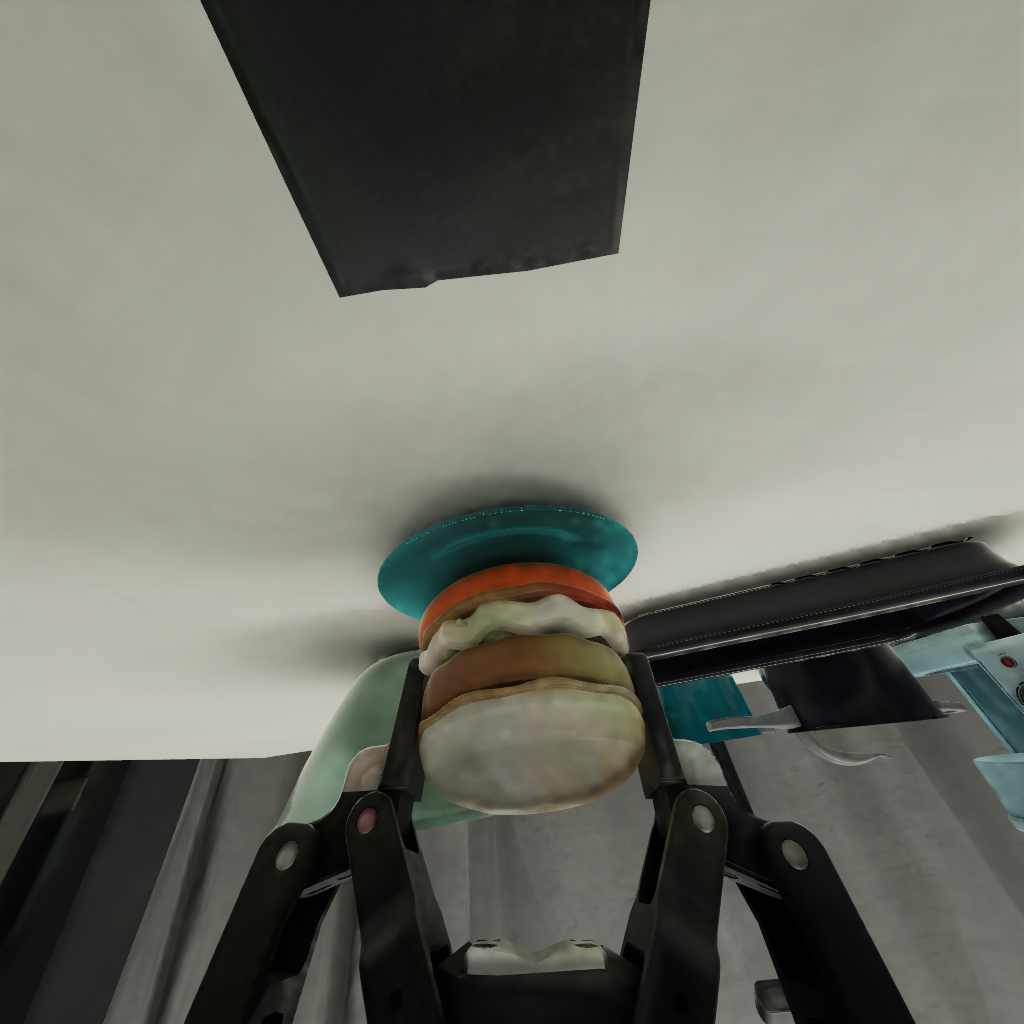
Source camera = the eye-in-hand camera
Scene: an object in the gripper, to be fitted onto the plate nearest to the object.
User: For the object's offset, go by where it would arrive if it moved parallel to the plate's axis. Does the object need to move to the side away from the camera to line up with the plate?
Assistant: No

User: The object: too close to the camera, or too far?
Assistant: Too far

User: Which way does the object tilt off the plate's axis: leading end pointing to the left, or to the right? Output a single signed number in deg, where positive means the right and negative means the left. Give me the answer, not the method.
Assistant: 0

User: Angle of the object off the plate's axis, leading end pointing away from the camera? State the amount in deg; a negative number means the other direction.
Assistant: 13

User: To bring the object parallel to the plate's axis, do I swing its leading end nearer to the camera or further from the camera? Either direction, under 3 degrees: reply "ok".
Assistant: Nearer

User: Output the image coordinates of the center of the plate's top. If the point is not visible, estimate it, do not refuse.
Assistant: (511, 584)

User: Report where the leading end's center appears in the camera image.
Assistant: (517, 620)

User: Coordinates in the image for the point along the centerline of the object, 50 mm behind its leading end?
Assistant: (536, 768)

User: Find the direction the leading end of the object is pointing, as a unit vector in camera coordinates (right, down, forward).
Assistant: [-0.10, -0.65, 0.75]

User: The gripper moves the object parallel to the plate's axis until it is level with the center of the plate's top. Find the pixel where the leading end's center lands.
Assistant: (514, 593)

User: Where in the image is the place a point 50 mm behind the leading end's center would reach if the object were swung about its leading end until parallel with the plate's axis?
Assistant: (537, 771)
